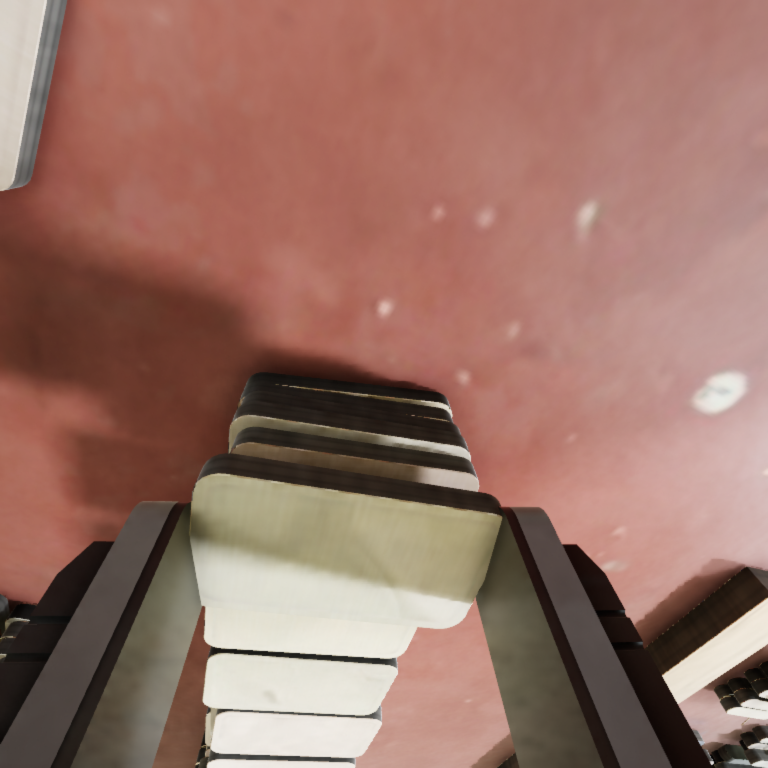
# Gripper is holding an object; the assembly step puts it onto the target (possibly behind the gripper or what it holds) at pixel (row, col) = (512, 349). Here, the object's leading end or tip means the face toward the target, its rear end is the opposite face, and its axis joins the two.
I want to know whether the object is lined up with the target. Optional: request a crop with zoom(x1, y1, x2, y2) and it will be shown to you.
zoom(190, 308, 650, 768)
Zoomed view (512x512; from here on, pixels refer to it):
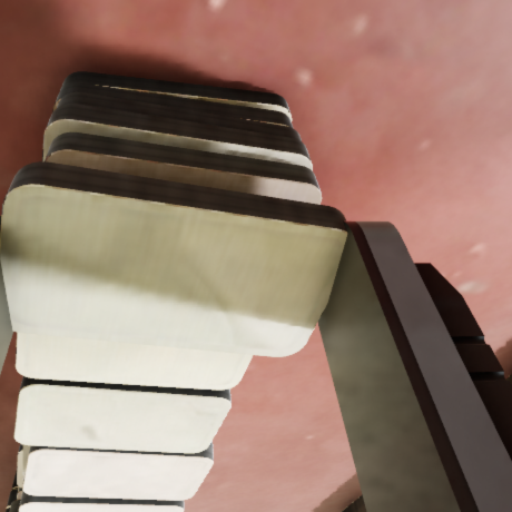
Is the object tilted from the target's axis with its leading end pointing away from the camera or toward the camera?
away
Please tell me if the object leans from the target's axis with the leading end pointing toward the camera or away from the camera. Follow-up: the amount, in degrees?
away, 4°
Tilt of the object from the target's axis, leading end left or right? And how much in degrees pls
0°
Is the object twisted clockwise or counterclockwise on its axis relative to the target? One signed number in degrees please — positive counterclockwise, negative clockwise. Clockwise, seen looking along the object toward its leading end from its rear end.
-1
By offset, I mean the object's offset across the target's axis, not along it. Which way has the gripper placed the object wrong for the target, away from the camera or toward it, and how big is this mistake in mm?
Toward the camera, 7 mm.
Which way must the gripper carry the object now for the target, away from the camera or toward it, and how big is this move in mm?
Away from the camera, 7 mm.
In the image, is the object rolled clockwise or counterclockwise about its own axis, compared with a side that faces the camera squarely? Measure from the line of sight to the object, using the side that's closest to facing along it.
clockwise
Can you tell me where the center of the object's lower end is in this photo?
(174, 257)
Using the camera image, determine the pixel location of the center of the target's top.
(177, 227)
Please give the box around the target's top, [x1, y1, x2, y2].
[34, 145, 330, 290]
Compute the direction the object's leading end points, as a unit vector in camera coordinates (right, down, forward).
[-0.07, -0.47, 0.88]
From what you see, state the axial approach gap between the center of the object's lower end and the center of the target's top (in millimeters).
12 mm
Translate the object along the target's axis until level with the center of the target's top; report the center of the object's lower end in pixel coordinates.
(175, 200)
